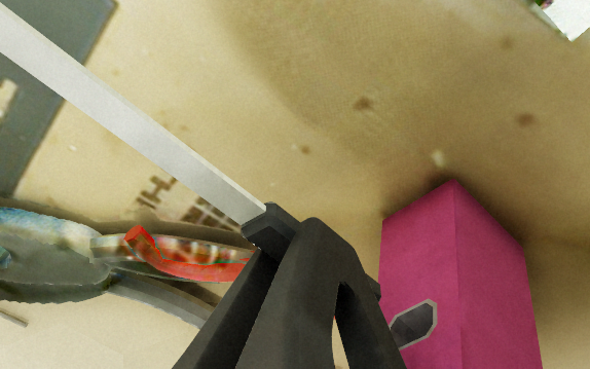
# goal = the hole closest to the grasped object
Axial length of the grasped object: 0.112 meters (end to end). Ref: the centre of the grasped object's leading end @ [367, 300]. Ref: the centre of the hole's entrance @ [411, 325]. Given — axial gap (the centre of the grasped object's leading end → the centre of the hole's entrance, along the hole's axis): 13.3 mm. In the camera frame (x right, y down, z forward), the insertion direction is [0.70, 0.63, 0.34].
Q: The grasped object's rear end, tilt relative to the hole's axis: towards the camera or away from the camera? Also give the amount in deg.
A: towards, 13°
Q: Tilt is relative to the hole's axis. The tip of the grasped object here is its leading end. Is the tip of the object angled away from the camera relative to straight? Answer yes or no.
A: yes
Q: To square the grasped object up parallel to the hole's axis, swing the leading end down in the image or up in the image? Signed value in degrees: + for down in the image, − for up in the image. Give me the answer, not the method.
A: +3
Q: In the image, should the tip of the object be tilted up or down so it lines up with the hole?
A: down
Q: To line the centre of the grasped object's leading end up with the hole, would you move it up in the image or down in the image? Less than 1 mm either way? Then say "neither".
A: up
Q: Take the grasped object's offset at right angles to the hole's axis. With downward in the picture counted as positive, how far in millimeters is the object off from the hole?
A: +2.1 mm
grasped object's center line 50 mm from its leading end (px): [209, 183]
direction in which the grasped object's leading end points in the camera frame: [0.65, 0.54, 0.54]
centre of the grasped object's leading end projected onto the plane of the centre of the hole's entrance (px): [405, 333]
